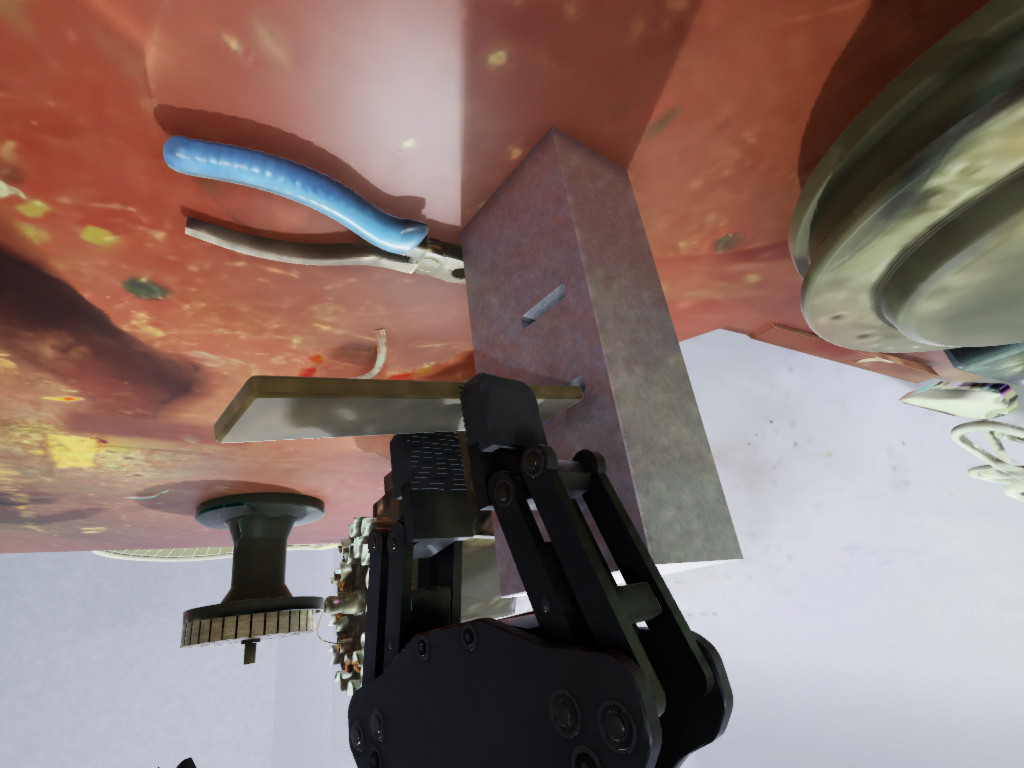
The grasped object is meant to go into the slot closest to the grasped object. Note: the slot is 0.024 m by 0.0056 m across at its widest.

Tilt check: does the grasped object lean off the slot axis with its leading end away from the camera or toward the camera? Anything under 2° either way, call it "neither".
away
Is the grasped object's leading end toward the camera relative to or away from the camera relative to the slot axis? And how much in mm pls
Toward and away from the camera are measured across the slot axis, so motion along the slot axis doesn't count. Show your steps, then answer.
Leading end at (557, 407), slot at (558, 396)
Gap along the axis ≈ 3.2 mm
Pushed straight in, it lands at (564, 408)
Its miss has a component of 7.8 px toward the camera
Scale that way ≈ 2.07 px/mm
Offset = 7.8 / 2.07 = 3.8 mm
Answer: toward, 3.8 mm
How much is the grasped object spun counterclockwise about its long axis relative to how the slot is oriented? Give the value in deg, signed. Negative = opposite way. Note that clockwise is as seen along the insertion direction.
3
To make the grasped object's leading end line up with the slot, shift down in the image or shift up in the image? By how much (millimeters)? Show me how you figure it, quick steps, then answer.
Leading end at (557, 407), slot at (558, 396)
Gap along the axis ≈ 3.2 mm
Pushed straight in, it lands at (564, 408)
Its miss has a component of 10.2 px down in the image
Scale that way ≈ 3.1 px/mm
Offset = 10.2 / 3.1 = 3.3 mm
Answer: up, 3.3 mm
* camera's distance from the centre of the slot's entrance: 17.4 cm
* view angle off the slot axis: 49°
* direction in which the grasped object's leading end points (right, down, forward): [0.70, 0.02, 0.71]
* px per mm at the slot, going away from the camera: 2.0
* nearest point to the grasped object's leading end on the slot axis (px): (551, 395)
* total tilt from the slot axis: 12°
